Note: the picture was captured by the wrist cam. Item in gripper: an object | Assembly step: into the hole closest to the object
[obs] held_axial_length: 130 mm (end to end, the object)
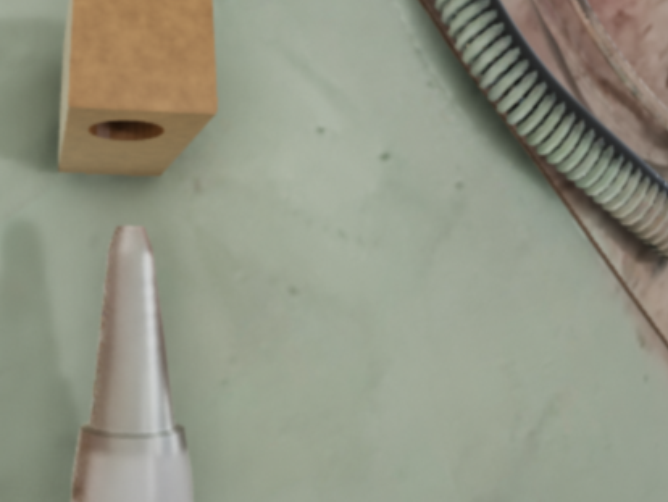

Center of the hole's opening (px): (126, 130)
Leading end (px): (130, 226)
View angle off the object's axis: 83.4 degrees
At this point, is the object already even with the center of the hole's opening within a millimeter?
No
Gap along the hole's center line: 16.6 mm
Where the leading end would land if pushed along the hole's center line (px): (130, 135)
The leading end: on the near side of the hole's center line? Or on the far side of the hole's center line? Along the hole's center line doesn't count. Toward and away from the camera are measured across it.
Far side
